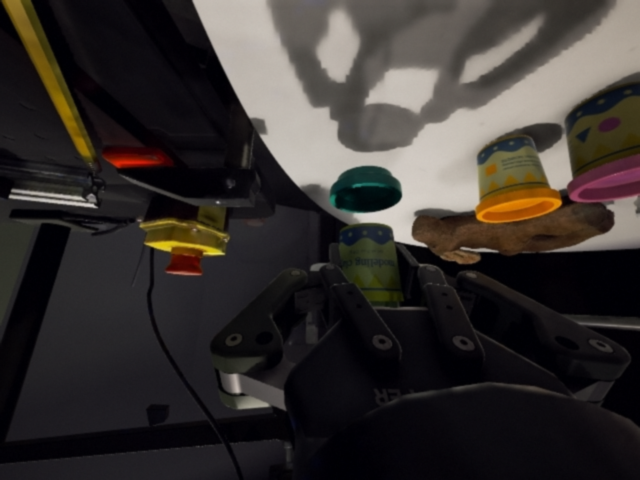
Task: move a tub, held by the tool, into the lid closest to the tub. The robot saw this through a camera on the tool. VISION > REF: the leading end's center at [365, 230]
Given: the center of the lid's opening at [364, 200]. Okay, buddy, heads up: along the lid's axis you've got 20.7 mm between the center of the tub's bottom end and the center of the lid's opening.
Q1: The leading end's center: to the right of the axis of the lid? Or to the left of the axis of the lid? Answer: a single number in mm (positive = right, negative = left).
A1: -0.1

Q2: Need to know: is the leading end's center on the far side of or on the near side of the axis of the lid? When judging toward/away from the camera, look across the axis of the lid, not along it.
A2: far side

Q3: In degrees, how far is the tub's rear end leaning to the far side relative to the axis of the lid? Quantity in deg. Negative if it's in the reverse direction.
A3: 0
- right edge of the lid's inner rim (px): [396, 198]
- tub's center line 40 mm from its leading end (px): [367, 286]
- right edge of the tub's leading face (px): [392, 229]
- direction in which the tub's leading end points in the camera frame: [0.01, -0.97, 0.25]
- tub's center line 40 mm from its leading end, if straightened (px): [367, 286]
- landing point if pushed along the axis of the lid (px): [364, 203]
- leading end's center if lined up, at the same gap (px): [365, 227]
